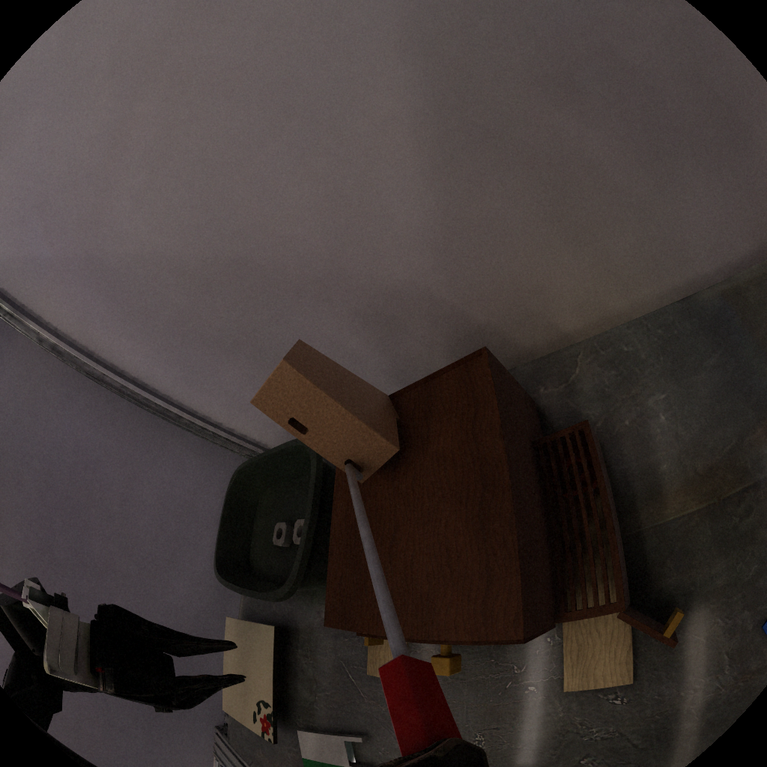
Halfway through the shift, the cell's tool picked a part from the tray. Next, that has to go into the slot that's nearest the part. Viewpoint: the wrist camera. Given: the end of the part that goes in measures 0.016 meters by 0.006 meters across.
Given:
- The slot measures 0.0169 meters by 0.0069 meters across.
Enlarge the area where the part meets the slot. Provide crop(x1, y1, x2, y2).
crop(310, 410, 410, 510)
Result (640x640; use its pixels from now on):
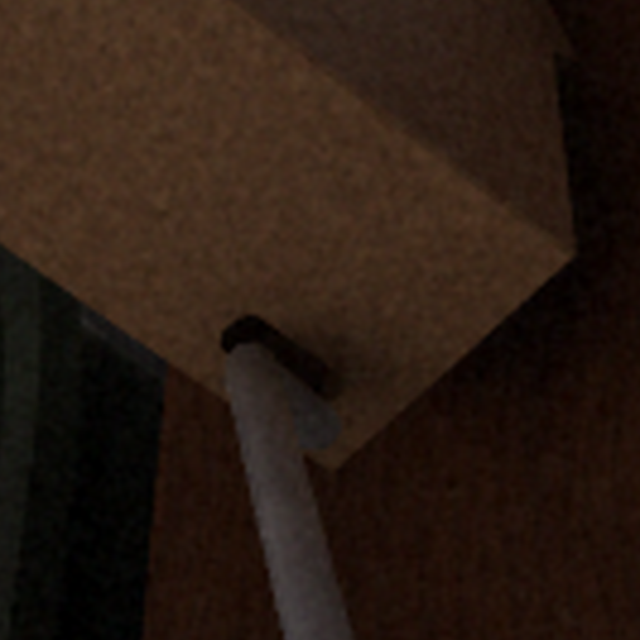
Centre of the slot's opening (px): (282, 362)
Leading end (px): (279, 388)
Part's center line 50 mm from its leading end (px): (340, 611)
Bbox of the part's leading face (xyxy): [224, 341, 332, 432]
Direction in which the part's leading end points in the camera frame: [-0.20, -0.22, 0.96]
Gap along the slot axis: 5.4 mm
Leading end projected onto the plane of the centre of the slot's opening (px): (281, 362)
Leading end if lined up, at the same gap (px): (280, 388)
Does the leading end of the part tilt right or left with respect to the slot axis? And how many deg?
Left, 9°
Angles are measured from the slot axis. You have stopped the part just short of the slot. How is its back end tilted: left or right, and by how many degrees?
Right, 9°
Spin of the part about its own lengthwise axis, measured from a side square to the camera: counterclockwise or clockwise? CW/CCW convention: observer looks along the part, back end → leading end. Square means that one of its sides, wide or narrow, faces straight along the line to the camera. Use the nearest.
Counterclockwise
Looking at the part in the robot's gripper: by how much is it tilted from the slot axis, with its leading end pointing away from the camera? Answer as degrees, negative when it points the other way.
10
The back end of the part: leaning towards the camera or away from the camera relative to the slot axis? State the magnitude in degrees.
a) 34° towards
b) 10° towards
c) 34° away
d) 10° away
b
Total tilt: 14°
